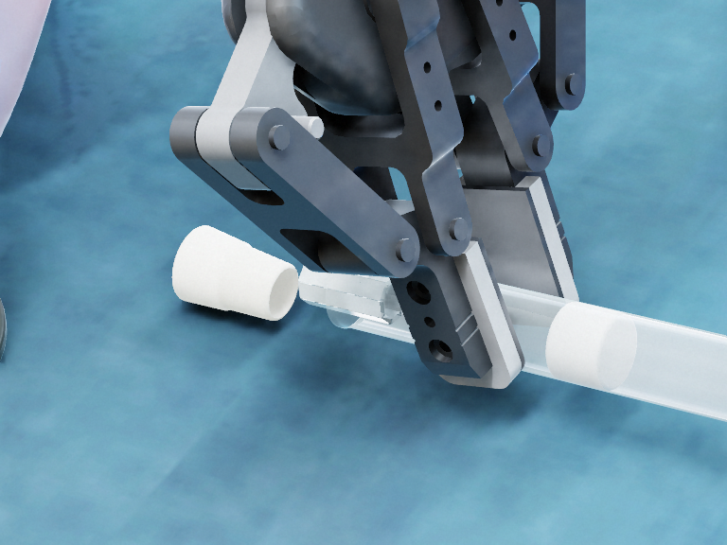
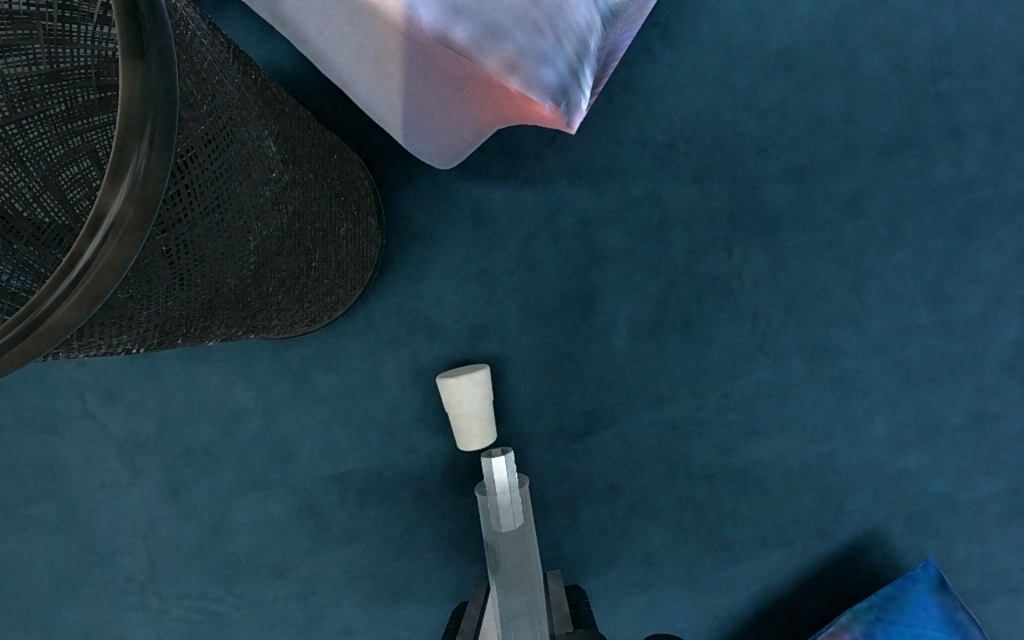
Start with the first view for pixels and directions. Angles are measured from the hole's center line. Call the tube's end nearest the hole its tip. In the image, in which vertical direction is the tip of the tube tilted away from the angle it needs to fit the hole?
Down

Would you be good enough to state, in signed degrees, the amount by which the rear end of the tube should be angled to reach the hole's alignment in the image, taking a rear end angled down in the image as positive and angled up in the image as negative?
+4°

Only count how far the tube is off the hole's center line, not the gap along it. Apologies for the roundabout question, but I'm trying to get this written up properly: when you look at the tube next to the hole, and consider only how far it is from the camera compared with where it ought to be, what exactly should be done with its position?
Move it closer to the camera

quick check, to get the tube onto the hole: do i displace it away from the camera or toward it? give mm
toward the camera, 3.5 mm

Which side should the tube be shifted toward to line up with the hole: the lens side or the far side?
the lens side

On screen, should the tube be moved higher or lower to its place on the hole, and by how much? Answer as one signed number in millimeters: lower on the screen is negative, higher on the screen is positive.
-5.4 mm

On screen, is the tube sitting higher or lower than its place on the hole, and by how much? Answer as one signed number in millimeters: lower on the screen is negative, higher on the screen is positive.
+5.4 mm

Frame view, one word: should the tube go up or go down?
down

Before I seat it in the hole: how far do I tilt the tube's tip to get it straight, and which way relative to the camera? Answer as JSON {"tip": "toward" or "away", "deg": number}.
{"tip": "toward", "deg": 7}

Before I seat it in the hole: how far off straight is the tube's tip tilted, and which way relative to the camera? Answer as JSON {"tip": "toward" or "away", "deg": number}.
{"tip": "away", "deg": 7}

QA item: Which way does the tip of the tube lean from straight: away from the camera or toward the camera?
The tip leans 7° away from the camera.
